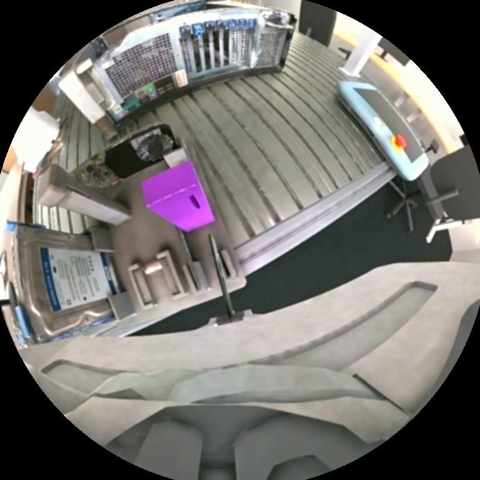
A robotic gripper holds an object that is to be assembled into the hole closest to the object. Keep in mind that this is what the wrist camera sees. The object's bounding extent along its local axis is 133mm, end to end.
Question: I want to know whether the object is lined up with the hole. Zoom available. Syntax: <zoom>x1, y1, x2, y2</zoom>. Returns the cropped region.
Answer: <zoom>130, 170, 330, 370</zoom>
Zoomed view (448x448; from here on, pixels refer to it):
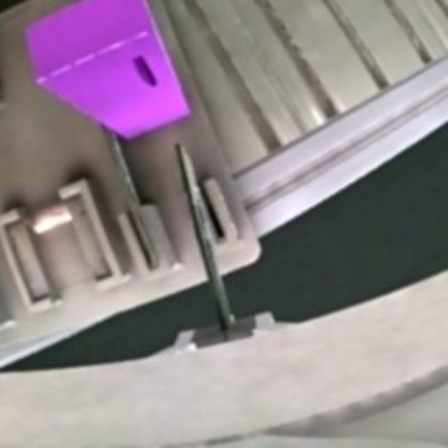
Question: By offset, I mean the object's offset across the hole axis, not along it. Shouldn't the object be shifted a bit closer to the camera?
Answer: Yes
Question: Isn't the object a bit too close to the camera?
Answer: No
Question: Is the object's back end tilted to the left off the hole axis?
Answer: yes
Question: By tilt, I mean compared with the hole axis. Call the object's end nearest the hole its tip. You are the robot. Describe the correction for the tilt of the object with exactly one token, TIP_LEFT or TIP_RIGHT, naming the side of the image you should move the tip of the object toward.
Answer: TIP_LEFT
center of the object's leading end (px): (183, 151)
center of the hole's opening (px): (145, 73)
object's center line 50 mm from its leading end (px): (218, 291)
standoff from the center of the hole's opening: 30.7 mm
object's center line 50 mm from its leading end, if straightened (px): (237, 284)
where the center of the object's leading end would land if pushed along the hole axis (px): (154, 73)
